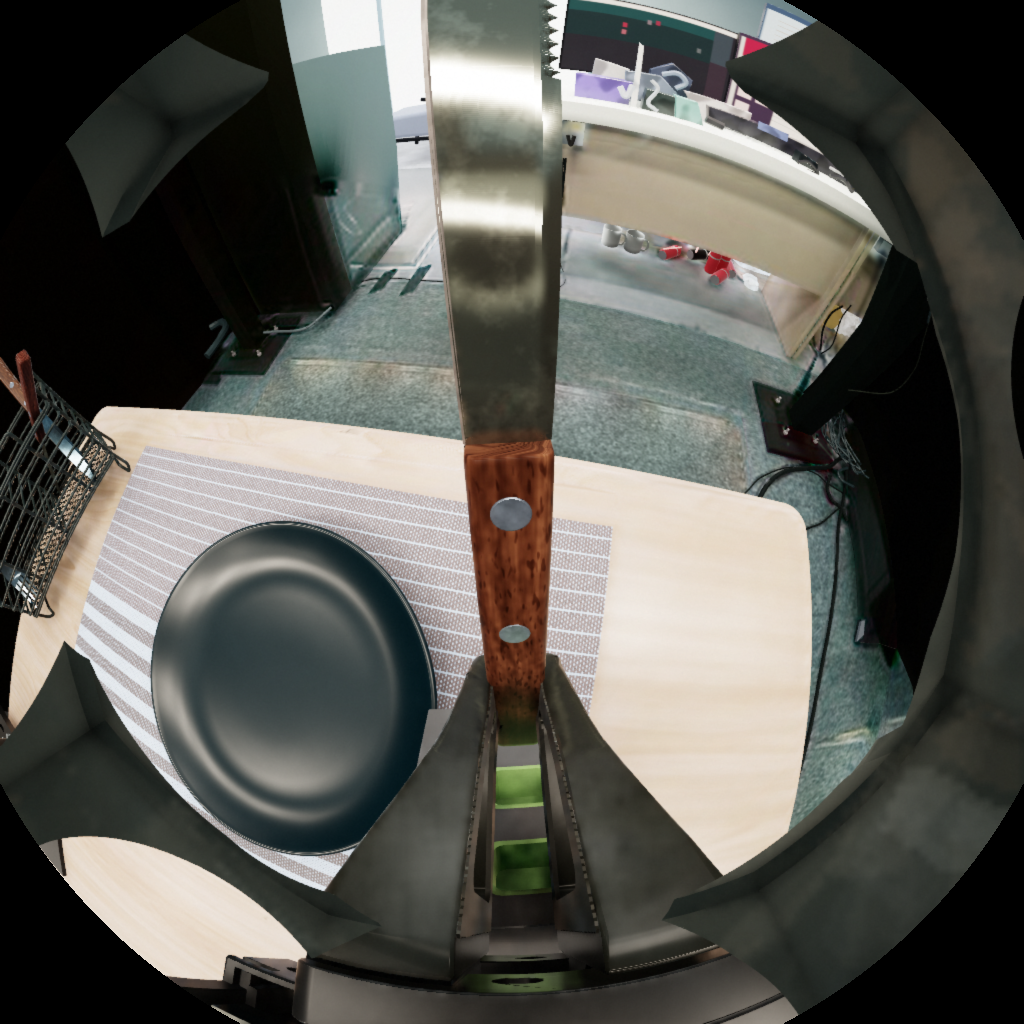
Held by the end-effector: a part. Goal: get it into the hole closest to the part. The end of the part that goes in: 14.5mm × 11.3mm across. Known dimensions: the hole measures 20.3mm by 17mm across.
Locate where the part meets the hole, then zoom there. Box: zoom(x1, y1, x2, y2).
zoom(400, 580, 670, 850)
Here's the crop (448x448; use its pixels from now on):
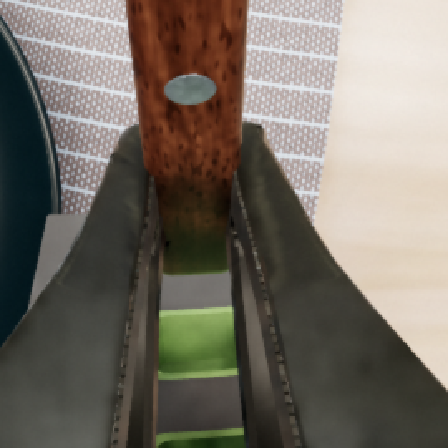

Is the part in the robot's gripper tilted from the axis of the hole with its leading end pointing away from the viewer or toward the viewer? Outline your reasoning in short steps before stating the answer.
If it were straight, the part would be seen about 48° from end-on
It's seen about 21° from end-on
Its tail end leans 48 - 21 = 27° toward the viewer, so its leading end points away from the viewer
So: Away

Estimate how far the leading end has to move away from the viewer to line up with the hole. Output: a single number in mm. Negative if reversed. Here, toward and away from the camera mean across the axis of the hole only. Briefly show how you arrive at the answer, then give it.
Leading end at (194, 253), hole at (199, 341)
Gap along the axis ≈ 25.3 mm
Pushed straight in, it lands at (198, 335)
Its miss has a component of 6.0 px away from the viewer
Scale that way ≈ 3.36 px/mm
Offset = 6.0 / 3.36 = 1.8 mm
So: -1.8
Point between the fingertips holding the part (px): (192, 148)
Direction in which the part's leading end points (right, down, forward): [0.02, 0.80, 0.60]
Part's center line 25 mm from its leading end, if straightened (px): (190, 147)
